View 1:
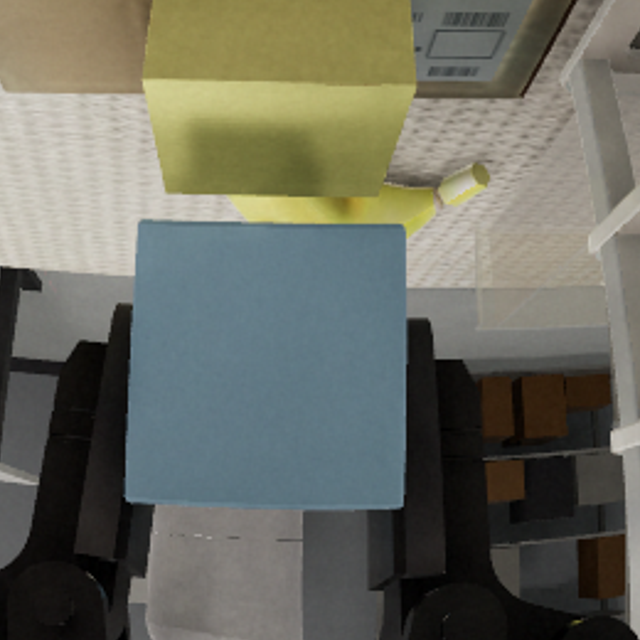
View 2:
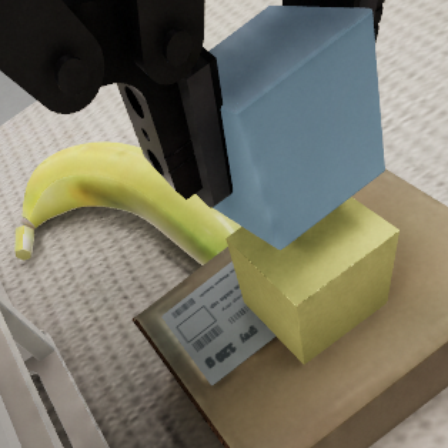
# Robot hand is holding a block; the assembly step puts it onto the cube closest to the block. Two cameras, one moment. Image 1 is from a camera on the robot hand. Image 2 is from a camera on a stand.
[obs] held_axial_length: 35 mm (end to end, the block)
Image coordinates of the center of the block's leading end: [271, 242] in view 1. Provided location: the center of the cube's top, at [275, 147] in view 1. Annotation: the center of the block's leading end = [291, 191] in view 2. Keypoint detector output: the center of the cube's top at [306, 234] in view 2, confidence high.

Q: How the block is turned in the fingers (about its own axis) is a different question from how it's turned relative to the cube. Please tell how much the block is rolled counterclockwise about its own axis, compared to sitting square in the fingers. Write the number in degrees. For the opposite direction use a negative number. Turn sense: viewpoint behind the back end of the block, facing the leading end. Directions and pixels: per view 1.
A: 0.5
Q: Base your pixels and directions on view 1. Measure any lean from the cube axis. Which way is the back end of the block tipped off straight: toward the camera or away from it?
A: The back end is tipped away from the camera.
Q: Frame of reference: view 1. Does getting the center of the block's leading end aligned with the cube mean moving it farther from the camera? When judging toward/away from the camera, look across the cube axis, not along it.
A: no
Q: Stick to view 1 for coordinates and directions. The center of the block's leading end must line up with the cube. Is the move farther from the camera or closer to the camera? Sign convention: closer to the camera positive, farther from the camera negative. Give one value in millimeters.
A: 5
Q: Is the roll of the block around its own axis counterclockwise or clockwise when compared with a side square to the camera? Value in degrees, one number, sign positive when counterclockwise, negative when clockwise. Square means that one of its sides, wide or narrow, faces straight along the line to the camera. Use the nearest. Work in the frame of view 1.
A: 0.1
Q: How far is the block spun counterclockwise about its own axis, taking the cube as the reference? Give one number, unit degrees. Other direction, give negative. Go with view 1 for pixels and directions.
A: 1.3
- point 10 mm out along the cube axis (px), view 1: [274, 211]
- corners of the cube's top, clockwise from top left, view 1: [139, 79], [418, 85], [379, 199], [164, 194]
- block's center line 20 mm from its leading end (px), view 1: [267, 381]
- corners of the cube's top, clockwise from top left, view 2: [223, 238], [315, 170], [401, 229], [296, 307]
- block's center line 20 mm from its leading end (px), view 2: [272, 120]
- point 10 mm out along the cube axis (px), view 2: [304, 208]
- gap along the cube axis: 12 mm
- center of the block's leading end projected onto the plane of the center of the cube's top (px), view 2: [295, 224]
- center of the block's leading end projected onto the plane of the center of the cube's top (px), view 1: [272, 164]
